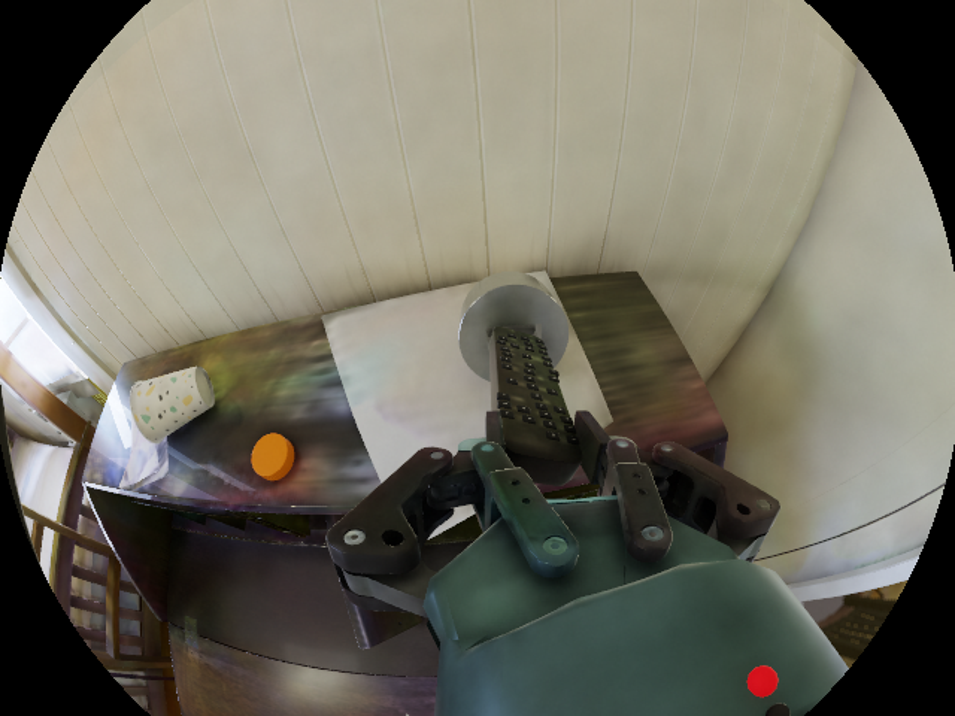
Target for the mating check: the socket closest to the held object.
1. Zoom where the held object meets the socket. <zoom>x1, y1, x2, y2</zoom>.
<zoom>430, 310, 620, 500</zoom>
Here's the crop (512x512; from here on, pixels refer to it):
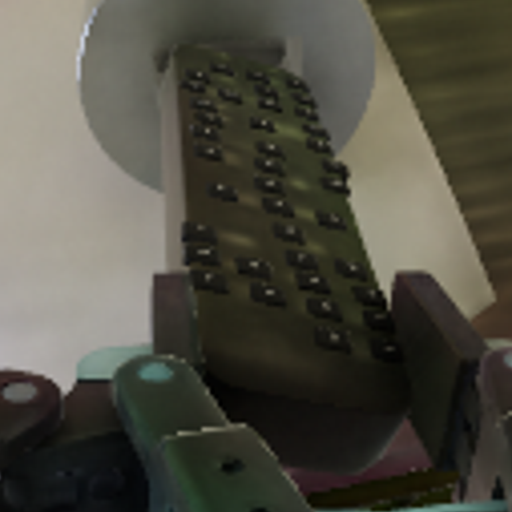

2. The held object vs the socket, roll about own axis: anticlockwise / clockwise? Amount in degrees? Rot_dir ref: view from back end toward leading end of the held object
Clockwise, 19 deg

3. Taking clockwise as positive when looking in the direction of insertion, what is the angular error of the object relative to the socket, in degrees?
19°

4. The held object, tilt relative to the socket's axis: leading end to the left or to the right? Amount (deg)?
Right, 1 deg

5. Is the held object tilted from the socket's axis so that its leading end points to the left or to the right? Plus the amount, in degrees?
Right, 1 deg

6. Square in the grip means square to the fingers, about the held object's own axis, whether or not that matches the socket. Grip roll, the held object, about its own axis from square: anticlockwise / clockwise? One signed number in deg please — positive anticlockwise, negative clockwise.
-14

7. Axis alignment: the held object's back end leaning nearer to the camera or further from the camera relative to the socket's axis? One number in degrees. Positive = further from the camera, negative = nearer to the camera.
-1
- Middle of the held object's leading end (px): [229, 81]
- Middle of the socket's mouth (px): [229, 77]
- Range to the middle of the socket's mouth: 27.4 cm

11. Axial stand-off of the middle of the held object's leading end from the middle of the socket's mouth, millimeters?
Can't tell exactly at this size: probably 0 to 26 mm. A closer look would help.
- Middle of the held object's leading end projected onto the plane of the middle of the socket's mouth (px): [228, 77]
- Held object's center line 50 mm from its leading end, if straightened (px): [251, 165]
